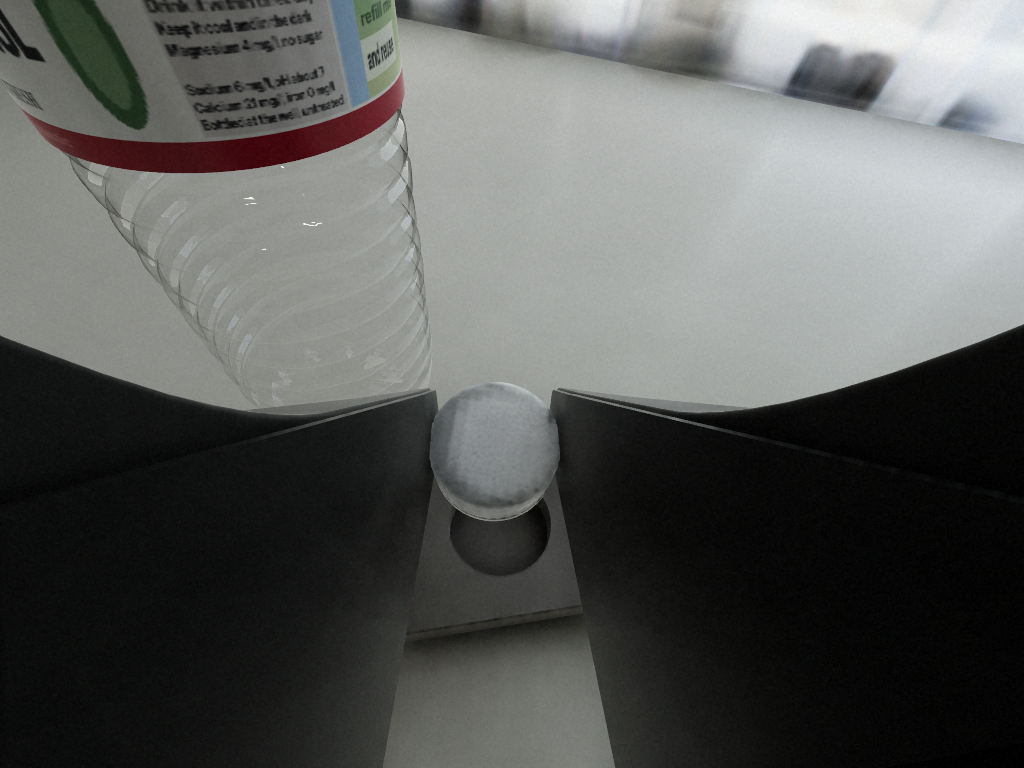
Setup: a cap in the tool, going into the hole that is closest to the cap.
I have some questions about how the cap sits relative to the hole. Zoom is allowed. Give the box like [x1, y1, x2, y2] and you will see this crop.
[400, 360, 710, 670]
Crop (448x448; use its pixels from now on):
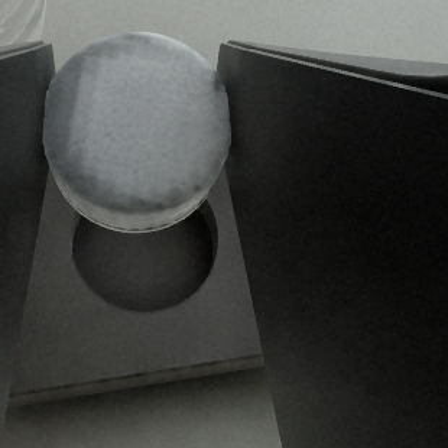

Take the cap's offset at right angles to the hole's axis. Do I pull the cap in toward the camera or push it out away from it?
Pull it in toward the camera, 3.6 mm.

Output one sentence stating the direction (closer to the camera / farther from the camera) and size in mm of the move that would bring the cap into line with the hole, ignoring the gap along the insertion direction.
Move it 3.6 mm closer to the camera.

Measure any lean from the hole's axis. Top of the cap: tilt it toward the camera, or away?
Away

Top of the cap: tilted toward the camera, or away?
Toward
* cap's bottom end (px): (136, 143)
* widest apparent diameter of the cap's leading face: 174 px
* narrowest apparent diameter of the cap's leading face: 168 px
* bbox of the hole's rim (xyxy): [69, 165, 217, 311]
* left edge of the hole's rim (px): (70, 227)
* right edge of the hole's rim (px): (218, 239)
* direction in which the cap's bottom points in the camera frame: [-0.05, 0.44, 0.90]
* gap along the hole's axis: 31.7 mm
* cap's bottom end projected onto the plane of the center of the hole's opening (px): (132, 214)
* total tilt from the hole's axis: 10.7 degrees
